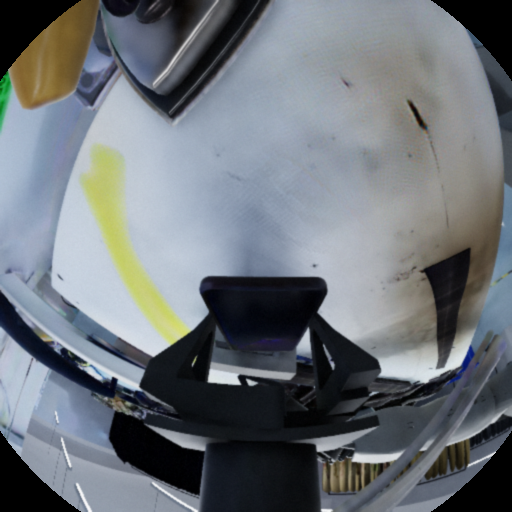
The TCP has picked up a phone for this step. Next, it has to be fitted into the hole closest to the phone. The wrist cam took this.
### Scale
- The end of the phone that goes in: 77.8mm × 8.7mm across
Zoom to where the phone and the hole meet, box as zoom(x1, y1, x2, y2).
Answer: zoom(180, 150, 400, 370)
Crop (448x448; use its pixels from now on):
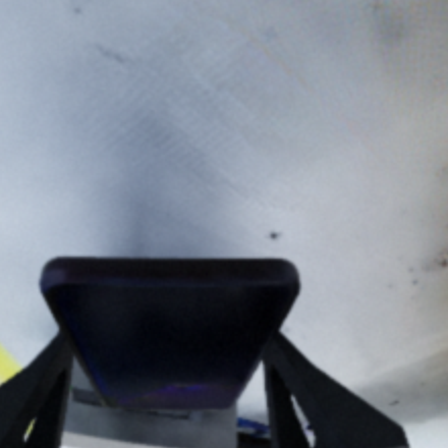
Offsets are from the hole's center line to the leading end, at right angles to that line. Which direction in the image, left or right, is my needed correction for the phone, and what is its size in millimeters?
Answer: Left, 21 mm
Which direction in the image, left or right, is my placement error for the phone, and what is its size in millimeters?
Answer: Right, 21 mm
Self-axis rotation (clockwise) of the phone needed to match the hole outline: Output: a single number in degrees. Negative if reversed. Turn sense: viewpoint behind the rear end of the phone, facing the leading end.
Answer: 5
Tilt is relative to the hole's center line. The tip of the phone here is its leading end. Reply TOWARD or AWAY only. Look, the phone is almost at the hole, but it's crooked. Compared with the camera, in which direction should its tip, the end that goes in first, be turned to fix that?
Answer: TOWARD
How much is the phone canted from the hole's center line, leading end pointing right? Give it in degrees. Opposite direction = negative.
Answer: 6
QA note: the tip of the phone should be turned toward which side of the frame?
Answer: Left
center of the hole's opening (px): [132, 404]
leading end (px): [168, 404]
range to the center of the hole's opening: 27.9 cm
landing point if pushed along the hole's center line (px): [165, 411]
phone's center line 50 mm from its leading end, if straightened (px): [183, 366]
